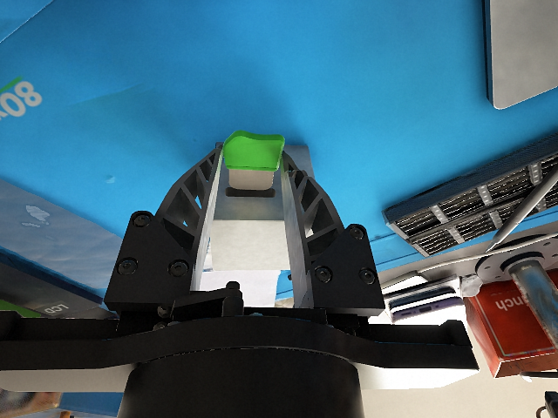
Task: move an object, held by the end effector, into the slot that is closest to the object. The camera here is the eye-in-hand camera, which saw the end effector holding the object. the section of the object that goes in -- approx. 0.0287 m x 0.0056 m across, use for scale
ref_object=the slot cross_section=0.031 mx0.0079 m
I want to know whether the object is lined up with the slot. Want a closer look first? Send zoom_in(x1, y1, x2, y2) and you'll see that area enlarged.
zoom_in(170, 80, 330, 240)
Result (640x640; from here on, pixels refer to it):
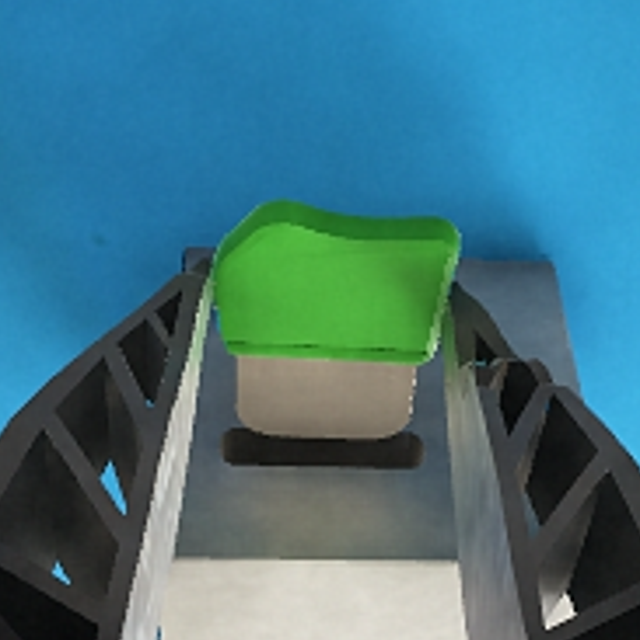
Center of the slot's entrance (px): (322, 448)
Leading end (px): (322, 437)
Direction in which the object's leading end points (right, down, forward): [-0.11, 0.49, 0.87]
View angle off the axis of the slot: 45 degrees
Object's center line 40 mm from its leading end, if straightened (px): (335, 212)
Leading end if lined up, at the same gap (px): (324, 428)

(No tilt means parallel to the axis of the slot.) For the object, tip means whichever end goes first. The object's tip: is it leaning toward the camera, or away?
away

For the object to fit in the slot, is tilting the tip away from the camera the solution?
No

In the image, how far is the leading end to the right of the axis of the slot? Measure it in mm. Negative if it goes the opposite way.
-0.2

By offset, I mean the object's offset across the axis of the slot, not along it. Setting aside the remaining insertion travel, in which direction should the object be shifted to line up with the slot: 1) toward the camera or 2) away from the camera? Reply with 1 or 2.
2

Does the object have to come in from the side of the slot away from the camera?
No
